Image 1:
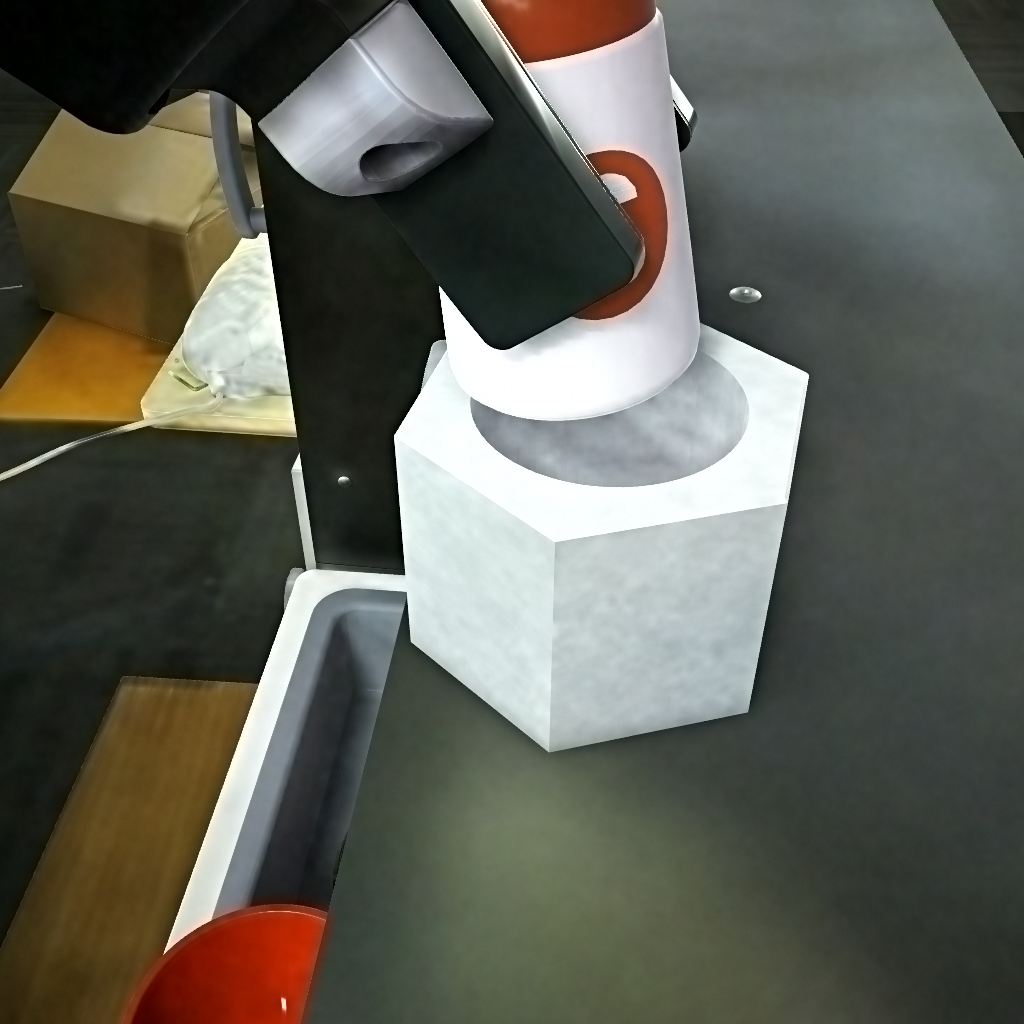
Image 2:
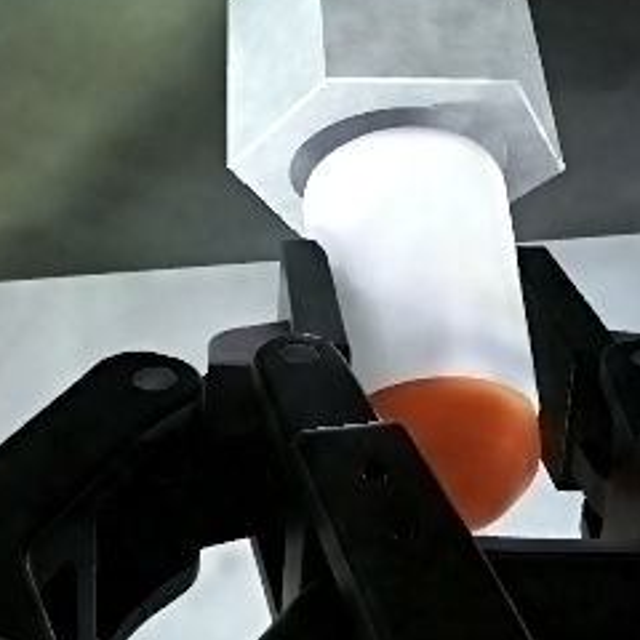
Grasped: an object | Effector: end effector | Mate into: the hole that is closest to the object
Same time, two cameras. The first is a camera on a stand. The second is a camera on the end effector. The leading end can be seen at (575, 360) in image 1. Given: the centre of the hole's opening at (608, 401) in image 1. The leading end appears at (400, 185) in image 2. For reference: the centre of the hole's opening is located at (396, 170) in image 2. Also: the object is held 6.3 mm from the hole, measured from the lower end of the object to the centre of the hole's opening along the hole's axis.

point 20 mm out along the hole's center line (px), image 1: (616, 275)
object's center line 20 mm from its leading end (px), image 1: (559, 228)
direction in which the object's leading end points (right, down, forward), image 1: [0.14, 0.79, 0.60]
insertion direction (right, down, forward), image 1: [0.00, 0.77, 0.64]
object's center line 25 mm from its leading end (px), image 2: (418, 305)
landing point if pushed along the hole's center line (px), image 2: (397, 155)
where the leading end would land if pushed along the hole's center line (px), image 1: (574, 398)
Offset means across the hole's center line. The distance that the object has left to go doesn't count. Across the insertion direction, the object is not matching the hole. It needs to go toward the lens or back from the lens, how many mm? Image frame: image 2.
Back from the lens, 5 mm.
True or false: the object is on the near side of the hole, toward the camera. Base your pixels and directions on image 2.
True
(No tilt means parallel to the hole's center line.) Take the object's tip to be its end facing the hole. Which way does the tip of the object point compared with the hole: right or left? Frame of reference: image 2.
Left
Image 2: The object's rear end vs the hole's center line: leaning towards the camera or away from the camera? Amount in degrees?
8° towards
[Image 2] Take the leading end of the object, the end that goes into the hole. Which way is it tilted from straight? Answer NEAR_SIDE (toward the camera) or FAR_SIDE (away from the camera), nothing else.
FAR_SIDE
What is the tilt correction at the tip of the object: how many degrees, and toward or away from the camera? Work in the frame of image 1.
2° away from the camera
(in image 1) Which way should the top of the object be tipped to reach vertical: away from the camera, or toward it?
toward
